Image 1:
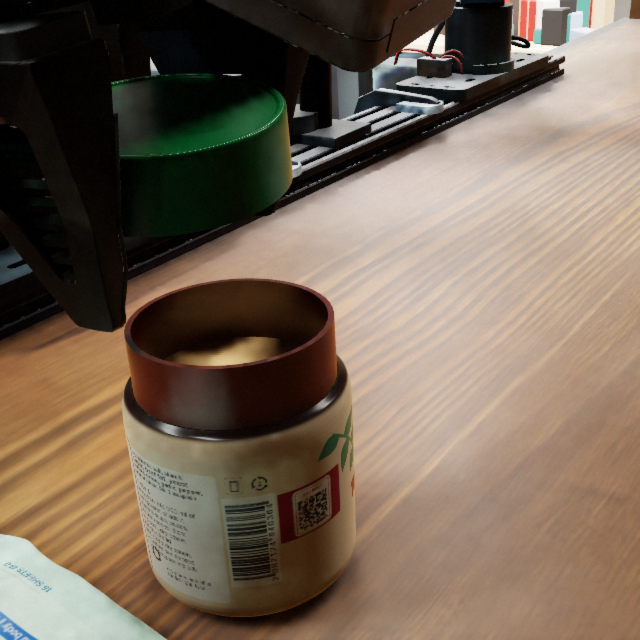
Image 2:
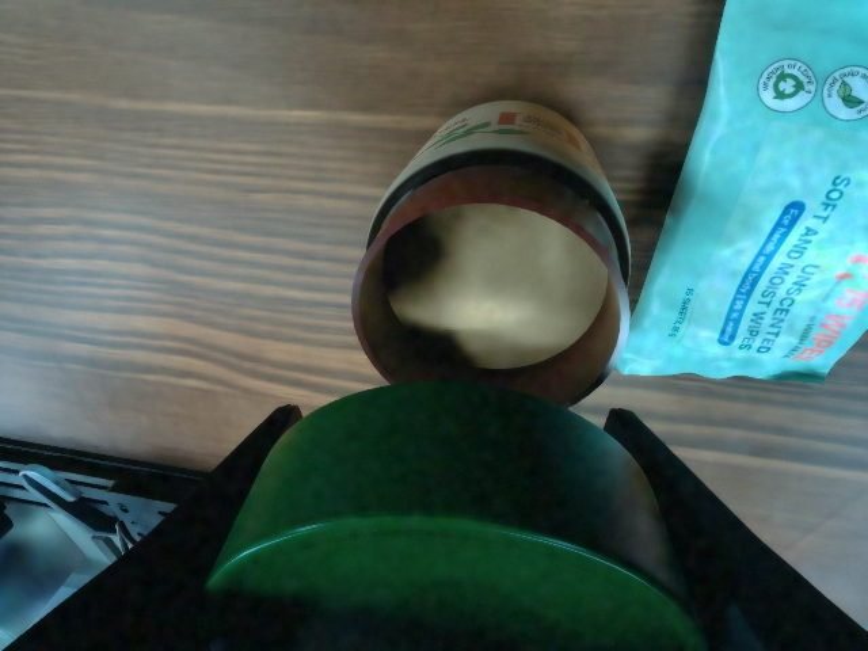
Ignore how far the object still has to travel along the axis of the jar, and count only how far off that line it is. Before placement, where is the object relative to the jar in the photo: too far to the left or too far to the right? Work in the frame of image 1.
It's too far to the left.
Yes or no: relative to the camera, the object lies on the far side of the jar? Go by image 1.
Yes
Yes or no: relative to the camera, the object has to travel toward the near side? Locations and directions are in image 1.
Yes
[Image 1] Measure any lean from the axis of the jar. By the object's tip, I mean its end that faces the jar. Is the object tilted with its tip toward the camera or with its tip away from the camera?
It's tilted 6.6° with its tip away from the camera.
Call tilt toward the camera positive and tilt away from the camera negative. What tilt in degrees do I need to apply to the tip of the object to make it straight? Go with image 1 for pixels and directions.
+6.6°
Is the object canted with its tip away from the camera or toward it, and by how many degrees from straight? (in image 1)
Tip away from the camera, 6.6°
